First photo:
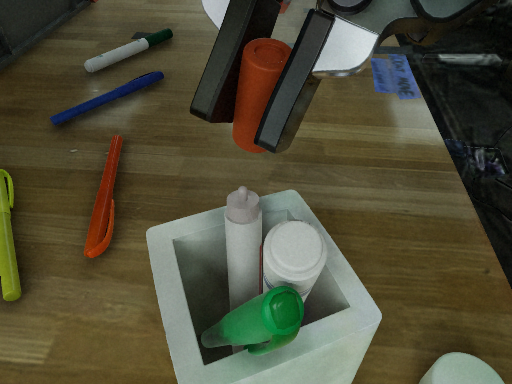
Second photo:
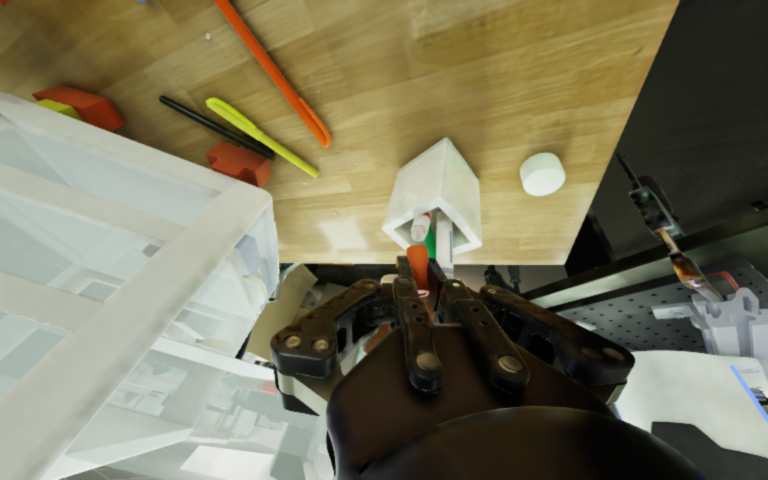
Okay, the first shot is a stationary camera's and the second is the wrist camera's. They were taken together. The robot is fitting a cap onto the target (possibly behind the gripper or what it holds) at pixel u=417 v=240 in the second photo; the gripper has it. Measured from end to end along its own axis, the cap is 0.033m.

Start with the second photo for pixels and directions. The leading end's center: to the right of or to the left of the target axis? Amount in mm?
0.9 mm right
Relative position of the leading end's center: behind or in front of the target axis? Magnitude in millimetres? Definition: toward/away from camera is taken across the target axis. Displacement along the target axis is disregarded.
9.3 mm in front
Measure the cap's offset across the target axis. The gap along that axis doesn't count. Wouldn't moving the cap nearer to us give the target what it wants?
No
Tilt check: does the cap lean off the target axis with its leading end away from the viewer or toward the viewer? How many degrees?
8° toward
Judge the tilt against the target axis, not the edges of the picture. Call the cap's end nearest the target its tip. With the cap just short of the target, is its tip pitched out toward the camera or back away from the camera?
Out toward the camera
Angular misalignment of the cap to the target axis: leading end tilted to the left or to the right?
left
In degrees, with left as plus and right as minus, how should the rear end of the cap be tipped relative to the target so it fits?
+11°
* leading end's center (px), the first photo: x=254, y=135
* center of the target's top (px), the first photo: x=242, y=187
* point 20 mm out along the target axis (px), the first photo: x=241, y=142
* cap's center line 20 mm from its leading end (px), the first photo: x=263, y=90
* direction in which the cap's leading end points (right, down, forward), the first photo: [-0.13, 0.56, 0.82]
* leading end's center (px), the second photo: x=416, y=249
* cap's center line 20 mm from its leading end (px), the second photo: x=418, y=275
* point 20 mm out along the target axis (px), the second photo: x=413, y=260
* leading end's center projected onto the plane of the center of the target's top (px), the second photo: x=419, y=233
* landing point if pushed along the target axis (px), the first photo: x=254, y=172
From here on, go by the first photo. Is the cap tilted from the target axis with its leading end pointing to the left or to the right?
left
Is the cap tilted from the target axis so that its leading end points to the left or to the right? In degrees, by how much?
7° left
